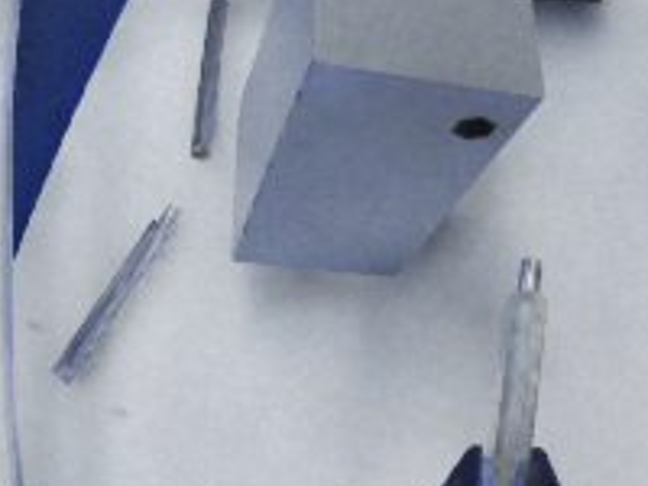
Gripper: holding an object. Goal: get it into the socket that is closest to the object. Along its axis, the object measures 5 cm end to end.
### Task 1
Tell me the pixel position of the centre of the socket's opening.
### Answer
[474, 128]
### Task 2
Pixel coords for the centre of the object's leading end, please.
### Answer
[532, 262]
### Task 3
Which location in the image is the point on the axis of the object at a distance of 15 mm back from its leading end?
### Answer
[519, 365]
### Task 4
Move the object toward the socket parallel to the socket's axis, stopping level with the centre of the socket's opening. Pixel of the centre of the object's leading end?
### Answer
[512, 109]
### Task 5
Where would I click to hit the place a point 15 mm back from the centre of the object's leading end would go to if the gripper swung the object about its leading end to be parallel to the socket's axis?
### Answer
[547, 369]
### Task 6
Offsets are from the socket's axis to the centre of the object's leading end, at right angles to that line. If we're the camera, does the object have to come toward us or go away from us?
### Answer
away from us
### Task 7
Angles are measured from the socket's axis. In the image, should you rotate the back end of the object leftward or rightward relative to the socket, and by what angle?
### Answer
Rightward, 13°
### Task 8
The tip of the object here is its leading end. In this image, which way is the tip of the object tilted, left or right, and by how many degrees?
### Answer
Right, 13 degrees
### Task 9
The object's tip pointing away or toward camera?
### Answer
away
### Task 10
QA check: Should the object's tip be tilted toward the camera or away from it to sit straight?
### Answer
The tip should be tilted 7° toward the camera.
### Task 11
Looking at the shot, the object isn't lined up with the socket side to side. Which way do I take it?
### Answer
Left
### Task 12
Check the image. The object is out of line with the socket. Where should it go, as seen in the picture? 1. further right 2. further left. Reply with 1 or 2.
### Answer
2
